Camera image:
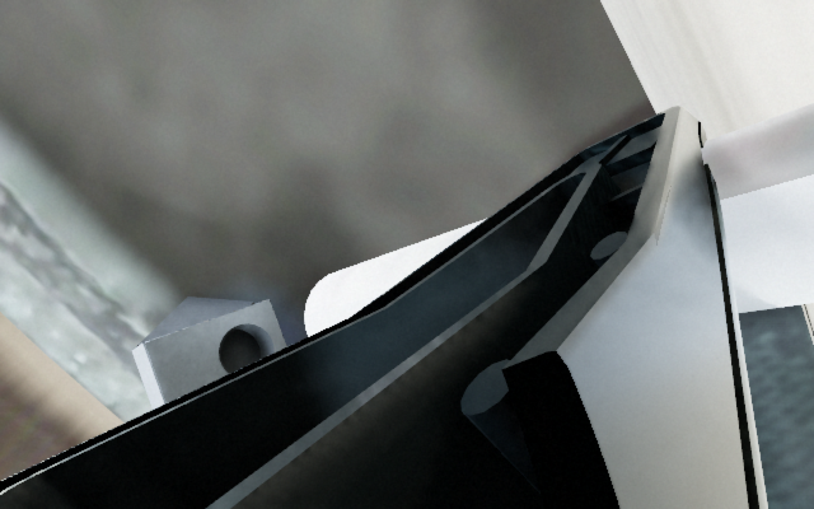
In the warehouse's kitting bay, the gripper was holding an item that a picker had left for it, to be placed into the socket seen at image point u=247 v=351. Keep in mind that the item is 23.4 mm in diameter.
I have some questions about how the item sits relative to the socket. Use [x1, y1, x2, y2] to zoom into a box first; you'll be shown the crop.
[70, 129, 450, 509]
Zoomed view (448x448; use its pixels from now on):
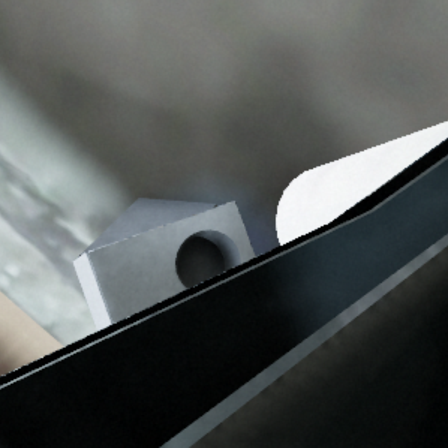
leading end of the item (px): (329, 223)
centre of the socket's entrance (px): (208, 262)
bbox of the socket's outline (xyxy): [175, 229, 240, 296]
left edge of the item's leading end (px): (274, 218)
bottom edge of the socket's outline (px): (206, 296)
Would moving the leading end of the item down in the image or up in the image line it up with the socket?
up
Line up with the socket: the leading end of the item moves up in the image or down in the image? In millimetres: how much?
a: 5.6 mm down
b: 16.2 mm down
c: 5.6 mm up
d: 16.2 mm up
c
